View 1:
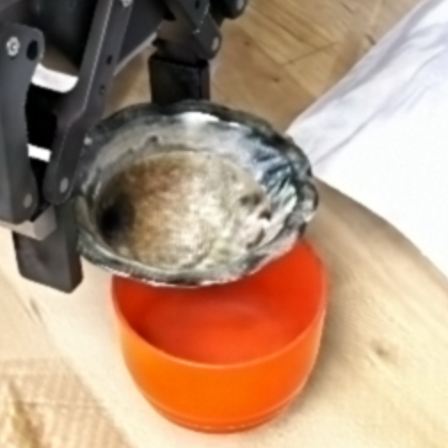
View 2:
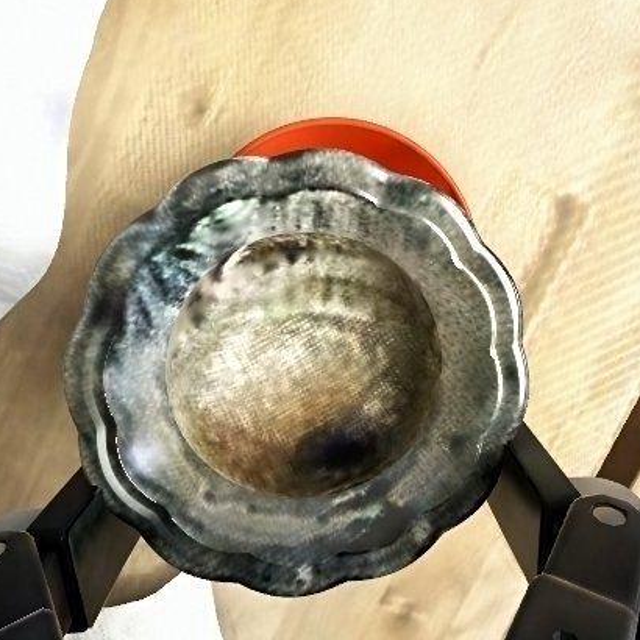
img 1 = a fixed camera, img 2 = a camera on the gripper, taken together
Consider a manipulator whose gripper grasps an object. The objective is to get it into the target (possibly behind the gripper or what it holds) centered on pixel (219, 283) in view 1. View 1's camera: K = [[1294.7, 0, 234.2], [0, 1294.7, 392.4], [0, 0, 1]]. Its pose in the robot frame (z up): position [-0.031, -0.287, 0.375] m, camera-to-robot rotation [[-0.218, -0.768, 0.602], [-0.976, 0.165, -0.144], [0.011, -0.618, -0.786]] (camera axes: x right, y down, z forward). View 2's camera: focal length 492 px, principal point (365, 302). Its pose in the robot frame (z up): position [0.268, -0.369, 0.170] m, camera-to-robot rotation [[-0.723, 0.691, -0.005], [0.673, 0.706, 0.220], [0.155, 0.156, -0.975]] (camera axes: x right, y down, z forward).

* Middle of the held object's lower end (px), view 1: (184, 246)
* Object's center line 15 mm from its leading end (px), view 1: (184, 214)
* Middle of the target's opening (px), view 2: (339, 272)
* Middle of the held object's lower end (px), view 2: (307, 350)
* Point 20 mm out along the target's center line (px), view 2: (349, 281)
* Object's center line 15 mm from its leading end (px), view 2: (308, 366)
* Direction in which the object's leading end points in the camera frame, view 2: [-0.14, -0.14, 0.98]
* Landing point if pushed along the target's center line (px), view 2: (307, 349)
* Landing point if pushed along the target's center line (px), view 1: (184, 247)
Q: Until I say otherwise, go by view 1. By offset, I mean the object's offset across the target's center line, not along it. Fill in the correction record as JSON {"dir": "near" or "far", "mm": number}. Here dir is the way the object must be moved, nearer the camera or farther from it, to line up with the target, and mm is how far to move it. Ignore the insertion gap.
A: {"dir": "near", "mm": 17.4}
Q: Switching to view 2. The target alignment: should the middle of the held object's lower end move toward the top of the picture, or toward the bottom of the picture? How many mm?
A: 19.5 mm up
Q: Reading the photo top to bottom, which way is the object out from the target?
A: Toward the bottom
